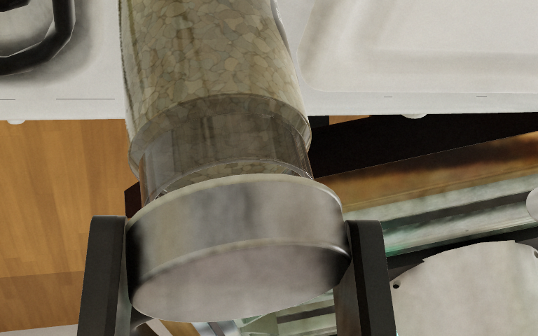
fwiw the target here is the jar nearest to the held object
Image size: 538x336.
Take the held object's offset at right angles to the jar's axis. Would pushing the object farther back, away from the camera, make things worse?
No
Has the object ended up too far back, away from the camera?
No
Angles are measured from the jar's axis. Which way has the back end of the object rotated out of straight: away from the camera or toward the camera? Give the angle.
Away from the camera, 3°
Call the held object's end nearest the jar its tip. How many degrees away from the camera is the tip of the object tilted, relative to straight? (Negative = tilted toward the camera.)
-3°
